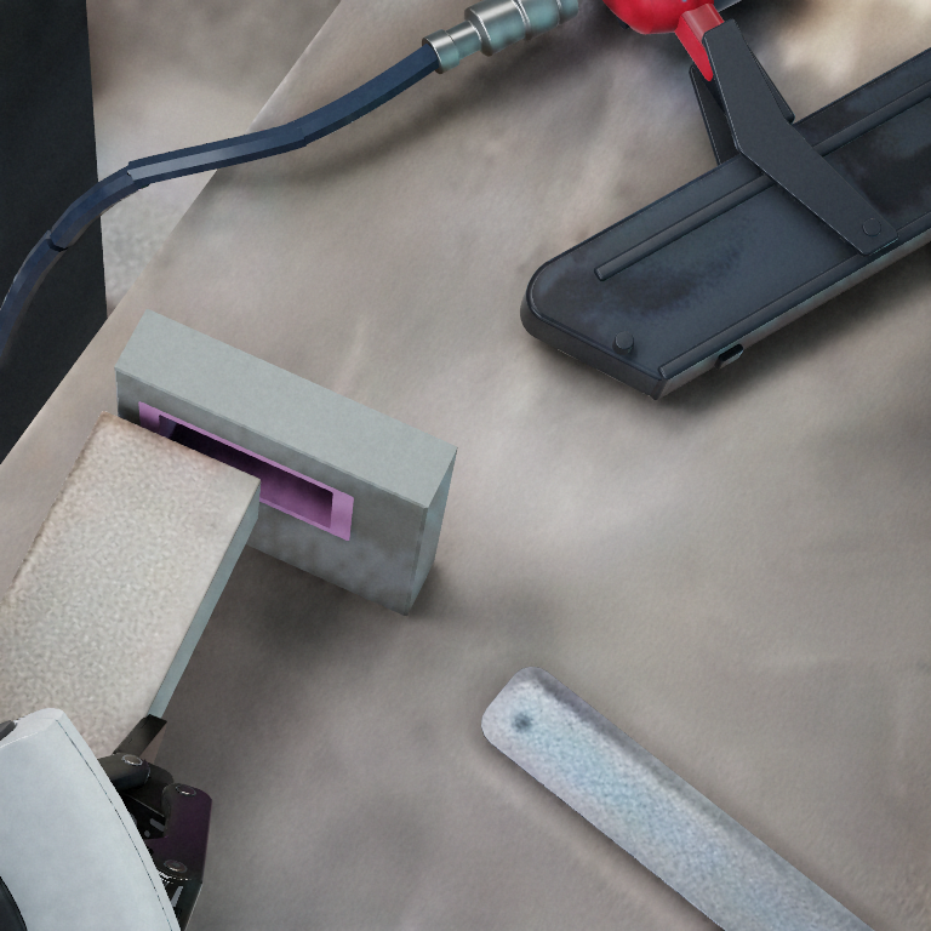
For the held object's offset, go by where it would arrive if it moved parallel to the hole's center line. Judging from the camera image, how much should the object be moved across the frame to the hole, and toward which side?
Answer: 19 mm toward the right
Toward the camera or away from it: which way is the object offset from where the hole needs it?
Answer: Away
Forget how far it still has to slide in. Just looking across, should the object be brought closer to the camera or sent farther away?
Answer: closer
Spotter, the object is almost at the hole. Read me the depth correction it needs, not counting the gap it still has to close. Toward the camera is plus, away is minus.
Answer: +5 mm
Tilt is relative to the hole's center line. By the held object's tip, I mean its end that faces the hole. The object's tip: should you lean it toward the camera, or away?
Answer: toward
